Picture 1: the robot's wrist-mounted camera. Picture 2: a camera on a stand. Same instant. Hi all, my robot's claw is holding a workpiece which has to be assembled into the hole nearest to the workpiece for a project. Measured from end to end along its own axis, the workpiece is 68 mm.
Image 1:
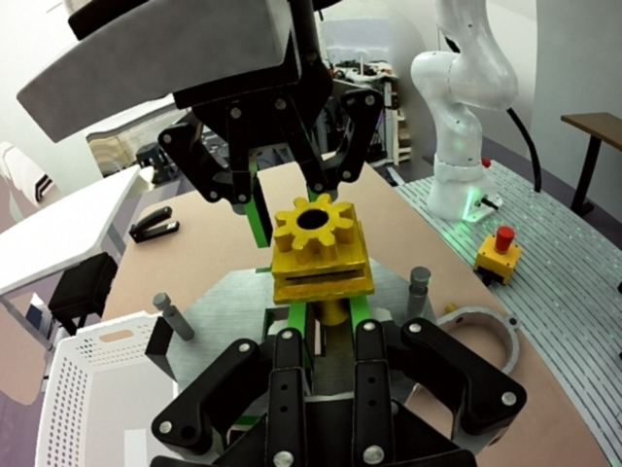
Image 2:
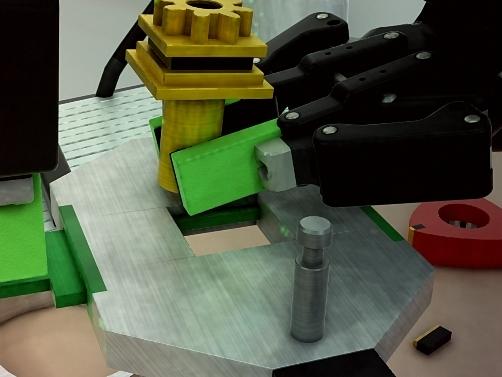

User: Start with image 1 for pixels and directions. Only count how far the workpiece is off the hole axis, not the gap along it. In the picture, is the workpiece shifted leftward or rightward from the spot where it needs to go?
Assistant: It's shifted rightward.
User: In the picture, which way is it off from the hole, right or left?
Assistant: right
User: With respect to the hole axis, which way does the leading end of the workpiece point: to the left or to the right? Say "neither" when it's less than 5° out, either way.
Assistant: neither
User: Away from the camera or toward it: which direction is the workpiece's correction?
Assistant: Toward the camera.
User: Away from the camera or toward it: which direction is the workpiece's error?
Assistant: Away from the camera.
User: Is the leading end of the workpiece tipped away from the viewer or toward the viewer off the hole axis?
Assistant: Away
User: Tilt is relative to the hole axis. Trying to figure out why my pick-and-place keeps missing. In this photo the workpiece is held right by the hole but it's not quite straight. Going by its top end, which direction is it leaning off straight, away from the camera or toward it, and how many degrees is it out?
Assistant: Toward the camera, 5°
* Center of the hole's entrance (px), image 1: [293, 331]
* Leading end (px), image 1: [331, 308]
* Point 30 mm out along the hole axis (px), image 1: [280, 299]
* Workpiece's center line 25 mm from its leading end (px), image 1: [326, 283]
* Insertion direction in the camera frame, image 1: [0.16, 0.78, 0.61]
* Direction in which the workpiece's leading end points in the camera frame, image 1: [0.16, 0.72, 0.68]
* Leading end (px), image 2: [186, 182]
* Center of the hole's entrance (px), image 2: [228, 222]
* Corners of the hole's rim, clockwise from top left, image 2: [166, 206], [257, 193], [295, 239], [195, 255]
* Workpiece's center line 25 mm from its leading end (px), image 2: [192, 120]
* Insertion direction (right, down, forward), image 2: [-0.04, 0.89, 0.45]
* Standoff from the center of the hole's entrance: 6.4 mm
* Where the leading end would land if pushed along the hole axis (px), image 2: [186, 197]
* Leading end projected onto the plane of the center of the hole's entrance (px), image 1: [332, 315]
